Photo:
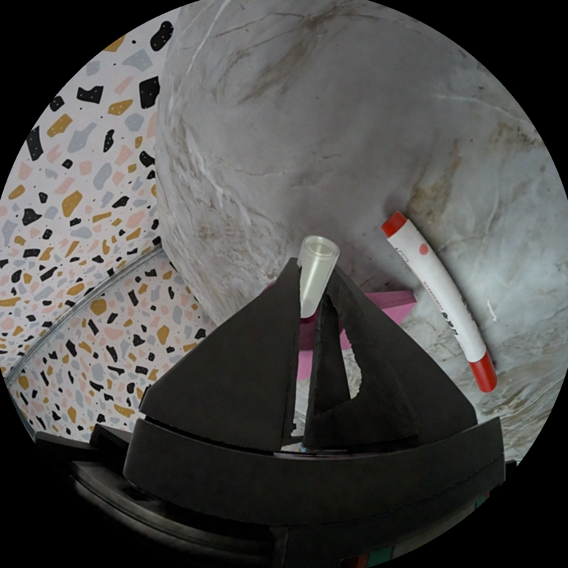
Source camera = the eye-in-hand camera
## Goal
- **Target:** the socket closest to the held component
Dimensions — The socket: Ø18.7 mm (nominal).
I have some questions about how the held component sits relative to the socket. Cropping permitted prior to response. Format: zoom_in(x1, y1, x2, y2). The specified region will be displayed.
zoom_in(240, 220, 360, 340)
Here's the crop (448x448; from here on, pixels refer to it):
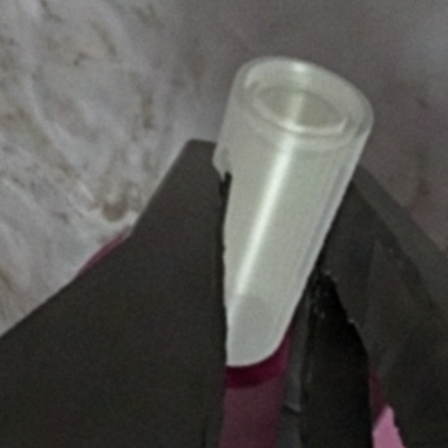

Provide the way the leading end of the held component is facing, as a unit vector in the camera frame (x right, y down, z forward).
[-0.15, 0.69, 0.71]

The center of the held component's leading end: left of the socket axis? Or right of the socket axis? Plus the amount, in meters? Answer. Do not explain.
0.0004 m left

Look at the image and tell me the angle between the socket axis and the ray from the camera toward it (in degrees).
36.8

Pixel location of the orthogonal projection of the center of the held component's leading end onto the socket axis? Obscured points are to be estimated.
(230, 319)

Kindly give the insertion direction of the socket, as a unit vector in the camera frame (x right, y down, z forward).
[-0.02, 0.68, 0.73]

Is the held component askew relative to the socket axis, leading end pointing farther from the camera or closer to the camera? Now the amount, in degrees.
2.2 deg closer

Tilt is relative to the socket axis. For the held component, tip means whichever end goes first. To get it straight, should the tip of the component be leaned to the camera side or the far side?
Lean it 2.2° to the far side.

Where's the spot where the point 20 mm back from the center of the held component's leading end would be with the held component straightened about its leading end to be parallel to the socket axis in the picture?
(243, 212)

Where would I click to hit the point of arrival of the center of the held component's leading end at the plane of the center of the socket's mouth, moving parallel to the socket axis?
(226, 329)

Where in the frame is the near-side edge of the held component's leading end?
(221, 364)

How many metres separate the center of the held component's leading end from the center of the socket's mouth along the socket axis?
0.0023 m

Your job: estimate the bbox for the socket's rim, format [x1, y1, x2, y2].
[160, 277, 297, 388]

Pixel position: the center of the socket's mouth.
(229, 330)

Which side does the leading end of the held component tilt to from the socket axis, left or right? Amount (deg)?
7.1 deg left

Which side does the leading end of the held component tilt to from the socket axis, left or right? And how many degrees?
7.1 deg left
